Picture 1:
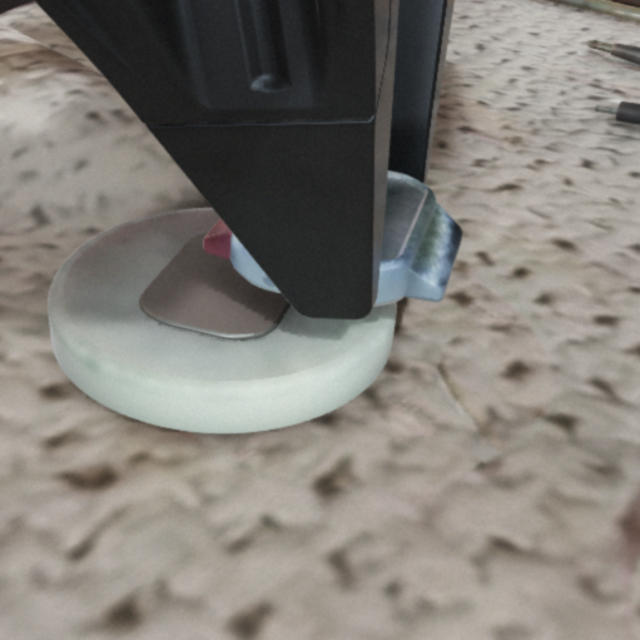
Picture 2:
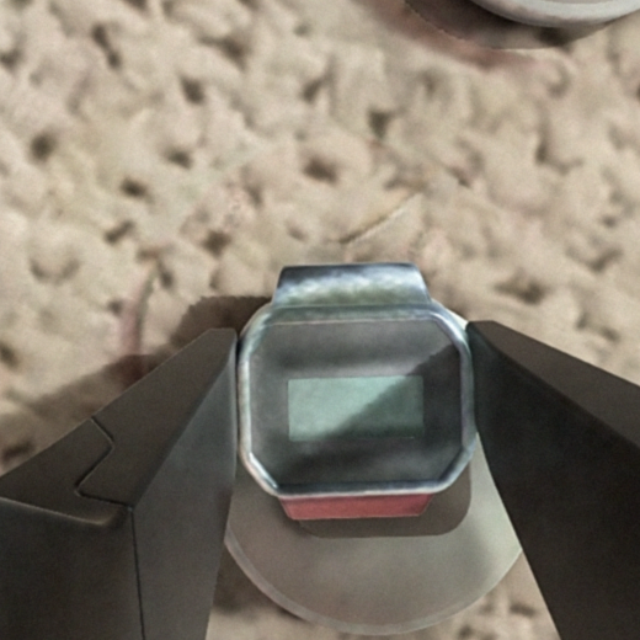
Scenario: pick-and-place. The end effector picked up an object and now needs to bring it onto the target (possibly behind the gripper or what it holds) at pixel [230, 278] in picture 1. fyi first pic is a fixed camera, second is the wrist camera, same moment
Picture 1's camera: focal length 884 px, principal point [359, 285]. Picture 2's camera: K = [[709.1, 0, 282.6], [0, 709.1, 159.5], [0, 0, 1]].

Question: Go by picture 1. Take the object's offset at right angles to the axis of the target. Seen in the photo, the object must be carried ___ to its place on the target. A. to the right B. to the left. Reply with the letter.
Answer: B
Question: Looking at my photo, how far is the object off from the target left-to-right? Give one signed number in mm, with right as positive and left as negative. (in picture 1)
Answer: +16.9 mm
